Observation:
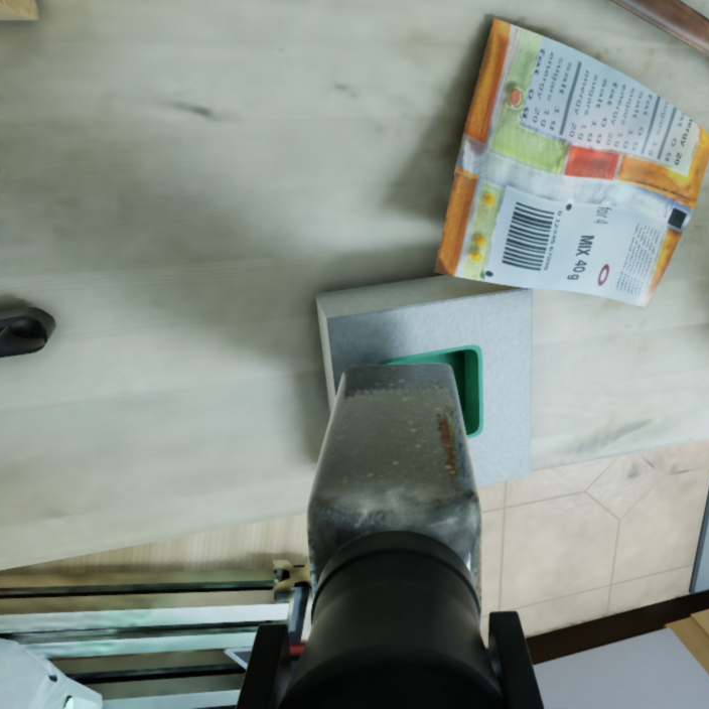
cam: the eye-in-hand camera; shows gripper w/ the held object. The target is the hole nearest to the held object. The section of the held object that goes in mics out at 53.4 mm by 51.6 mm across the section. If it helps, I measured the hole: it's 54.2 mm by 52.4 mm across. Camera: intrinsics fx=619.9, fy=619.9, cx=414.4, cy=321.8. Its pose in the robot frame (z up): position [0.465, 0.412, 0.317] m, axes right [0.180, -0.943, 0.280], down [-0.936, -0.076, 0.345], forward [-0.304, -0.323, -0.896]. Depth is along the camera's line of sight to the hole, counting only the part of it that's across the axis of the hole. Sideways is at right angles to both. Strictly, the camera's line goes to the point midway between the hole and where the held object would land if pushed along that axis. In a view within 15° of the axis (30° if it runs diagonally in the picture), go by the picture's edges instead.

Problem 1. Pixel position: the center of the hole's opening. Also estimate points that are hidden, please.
(431, 400)

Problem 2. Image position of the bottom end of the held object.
(399, 411)

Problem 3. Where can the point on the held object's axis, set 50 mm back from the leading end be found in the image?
(398, 464)

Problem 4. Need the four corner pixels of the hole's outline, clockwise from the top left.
(377, 364), (478, 347), (479, 432), (385, 453)

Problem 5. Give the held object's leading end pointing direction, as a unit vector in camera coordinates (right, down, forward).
[-0.01, -0.29, 0.96]

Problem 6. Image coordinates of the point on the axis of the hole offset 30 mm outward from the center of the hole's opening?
(449, 428)

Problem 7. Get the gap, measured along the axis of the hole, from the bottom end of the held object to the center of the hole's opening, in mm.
20.9 mm

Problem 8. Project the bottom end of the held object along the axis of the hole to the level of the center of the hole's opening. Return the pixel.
(389, 392)

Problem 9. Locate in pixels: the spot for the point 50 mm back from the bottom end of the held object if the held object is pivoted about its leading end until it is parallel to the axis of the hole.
(430, 469)

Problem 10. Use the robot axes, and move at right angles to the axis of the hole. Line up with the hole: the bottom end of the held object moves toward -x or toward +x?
-x

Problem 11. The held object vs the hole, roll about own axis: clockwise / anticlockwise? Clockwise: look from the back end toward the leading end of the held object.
Clockwise

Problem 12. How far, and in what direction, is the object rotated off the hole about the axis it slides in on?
2 degrees clockwise

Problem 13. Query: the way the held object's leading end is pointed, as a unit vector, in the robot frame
[-0.02, -0.28, -0.96]

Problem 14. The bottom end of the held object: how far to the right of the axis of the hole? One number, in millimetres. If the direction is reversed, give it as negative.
-16.6

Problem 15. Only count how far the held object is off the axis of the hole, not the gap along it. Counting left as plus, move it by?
-16.6 mm

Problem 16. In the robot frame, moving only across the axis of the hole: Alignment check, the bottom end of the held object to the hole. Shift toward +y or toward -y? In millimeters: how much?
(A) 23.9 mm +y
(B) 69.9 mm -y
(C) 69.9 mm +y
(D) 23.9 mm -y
D

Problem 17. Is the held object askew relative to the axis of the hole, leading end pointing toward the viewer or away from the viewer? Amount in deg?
Away, 11°

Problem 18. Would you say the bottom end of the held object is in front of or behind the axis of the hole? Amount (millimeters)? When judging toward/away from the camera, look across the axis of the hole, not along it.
In front, 17.6 mm

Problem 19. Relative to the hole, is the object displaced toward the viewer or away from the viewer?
Toward the viewer

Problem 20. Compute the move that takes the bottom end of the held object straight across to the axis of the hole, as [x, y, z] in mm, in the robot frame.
[-3.6, -23.9, 0.0]

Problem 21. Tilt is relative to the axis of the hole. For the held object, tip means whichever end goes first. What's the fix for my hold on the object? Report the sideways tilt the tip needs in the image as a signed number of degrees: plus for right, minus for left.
-12°

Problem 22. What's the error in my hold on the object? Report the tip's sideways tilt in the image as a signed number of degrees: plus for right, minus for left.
12°
